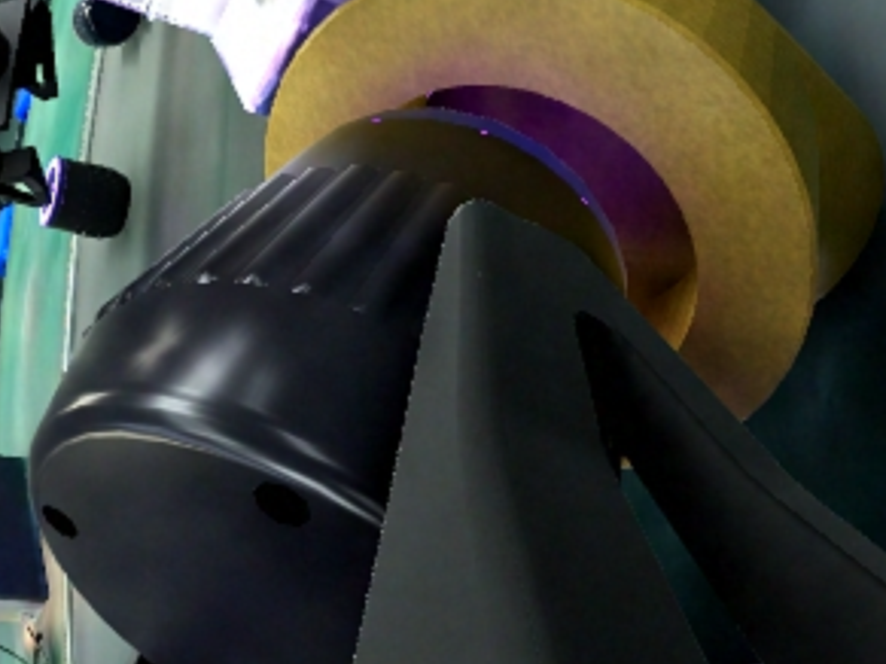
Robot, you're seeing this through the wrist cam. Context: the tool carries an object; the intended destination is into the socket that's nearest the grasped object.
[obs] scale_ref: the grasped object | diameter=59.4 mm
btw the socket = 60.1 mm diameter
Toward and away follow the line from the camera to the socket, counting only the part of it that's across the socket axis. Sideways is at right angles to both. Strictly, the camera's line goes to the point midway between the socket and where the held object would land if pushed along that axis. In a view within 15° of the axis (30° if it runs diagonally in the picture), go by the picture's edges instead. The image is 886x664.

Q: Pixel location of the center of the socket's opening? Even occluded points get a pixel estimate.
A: (507, 265)

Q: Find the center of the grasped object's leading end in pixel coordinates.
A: (438, 283)

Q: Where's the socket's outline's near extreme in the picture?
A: (608, 126)

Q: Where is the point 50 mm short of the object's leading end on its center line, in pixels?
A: (309, 522)

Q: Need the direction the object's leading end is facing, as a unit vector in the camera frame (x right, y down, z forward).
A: [0.31, -0.35, 0.89]

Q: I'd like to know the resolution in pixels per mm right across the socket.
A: 6.3

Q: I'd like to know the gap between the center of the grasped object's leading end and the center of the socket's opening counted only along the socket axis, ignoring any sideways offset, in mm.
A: 7.7 mm

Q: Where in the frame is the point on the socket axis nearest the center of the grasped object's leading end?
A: (488, 293)

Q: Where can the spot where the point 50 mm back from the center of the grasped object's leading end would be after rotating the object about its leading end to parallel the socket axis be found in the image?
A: (239, 527)

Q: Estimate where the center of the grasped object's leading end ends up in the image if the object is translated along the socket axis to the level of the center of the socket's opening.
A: (459, 256)

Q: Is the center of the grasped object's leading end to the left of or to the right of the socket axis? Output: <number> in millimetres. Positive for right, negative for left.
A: -7.0

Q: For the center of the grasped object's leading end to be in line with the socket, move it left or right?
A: Right

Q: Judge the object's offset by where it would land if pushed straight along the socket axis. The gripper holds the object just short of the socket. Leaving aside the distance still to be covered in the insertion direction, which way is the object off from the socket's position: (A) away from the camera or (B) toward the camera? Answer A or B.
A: A

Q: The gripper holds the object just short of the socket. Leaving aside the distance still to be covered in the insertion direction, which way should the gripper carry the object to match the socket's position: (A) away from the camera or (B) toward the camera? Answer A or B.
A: B

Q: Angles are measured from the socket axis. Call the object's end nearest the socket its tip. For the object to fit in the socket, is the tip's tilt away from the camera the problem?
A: Yes

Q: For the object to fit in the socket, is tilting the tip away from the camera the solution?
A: No
